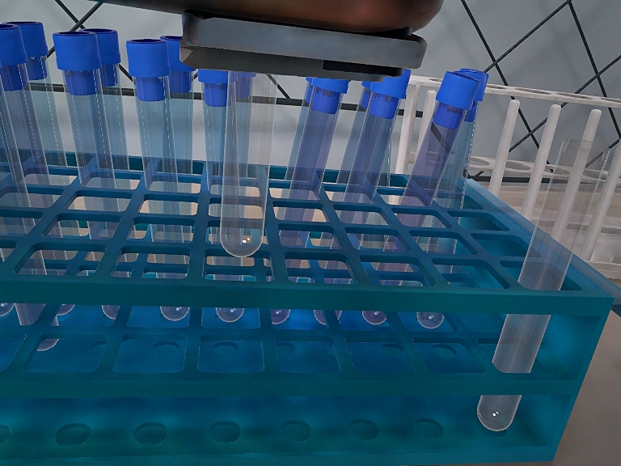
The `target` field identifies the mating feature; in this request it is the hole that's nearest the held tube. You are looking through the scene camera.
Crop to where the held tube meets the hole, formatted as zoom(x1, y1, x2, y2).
zoom(160, 120, 360, 320)
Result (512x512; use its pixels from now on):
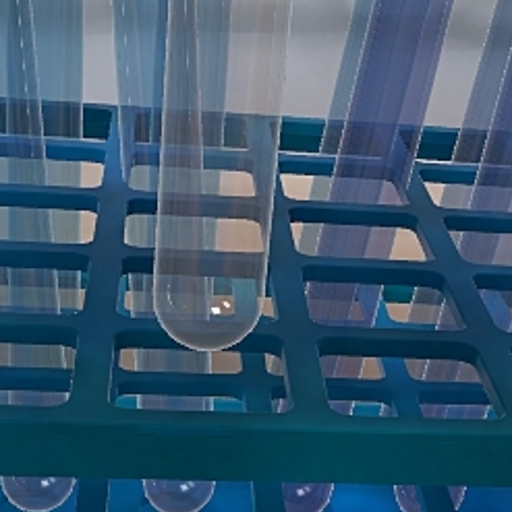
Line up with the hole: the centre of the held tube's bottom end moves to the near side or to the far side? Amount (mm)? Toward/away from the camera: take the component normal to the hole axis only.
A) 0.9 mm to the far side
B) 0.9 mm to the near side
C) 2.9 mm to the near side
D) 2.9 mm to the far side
C
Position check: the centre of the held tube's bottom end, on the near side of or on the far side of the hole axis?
far side
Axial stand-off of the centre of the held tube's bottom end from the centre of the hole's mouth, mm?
1.6 mm
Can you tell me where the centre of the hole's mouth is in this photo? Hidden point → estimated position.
[200, 368]
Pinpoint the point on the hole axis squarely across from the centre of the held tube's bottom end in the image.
[201, 355]
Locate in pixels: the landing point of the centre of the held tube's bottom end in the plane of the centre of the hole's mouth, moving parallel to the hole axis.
[204, 357]
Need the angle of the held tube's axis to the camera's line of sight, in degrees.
61
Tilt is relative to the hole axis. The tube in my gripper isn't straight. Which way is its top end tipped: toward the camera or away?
Toward the camera.
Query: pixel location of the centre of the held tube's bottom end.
[204, 344]
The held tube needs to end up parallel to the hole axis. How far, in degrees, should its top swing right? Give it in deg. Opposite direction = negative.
-1
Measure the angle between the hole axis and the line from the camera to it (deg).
63
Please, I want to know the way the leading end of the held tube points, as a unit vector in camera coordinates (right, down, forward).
[-0.12, 0.89, 0.44]
